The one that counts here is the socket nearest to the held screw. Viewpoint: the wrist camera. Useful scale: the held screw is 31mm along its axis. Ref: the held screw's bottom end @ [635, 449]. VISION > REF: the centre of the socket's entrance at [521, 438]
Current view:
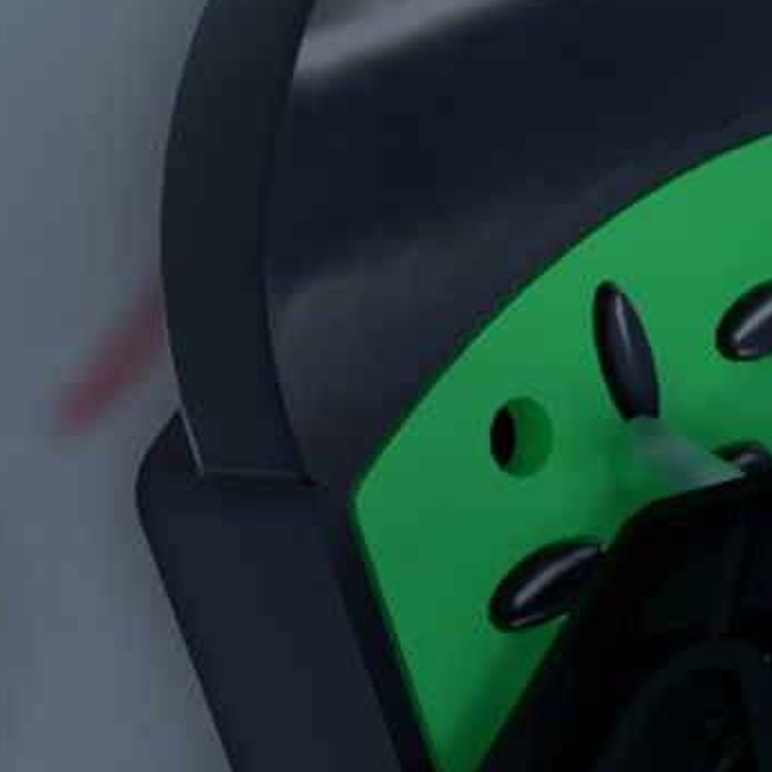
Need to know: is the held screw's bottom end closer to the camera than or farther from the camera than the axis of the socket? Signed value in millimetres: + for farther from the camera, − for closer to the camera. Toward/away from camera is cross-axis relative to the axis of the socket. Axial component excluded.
6

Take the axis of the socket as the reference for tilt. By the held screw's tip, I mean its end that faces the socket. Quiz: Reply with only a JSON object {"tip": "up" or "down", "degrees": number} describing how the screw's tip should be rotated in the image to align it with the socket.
{"tip": "down", "degrees": 20}

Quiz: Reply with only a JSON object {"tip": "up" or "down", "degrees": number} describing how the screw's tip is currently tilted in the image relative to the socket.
{"tip": "up", "degrees": 20}
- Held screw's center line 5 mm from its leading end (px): [690, 484]
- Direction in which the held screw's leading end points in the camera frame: [-0.53, -0.42, 0.74]
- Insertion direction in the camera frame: [-0.62, -0.07, 0.78]
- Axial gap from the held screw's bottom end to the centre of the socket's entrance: 3 mm
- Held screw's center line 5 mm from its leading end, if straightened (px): [699, 451]
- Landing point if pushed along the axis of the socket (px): [603, 448]
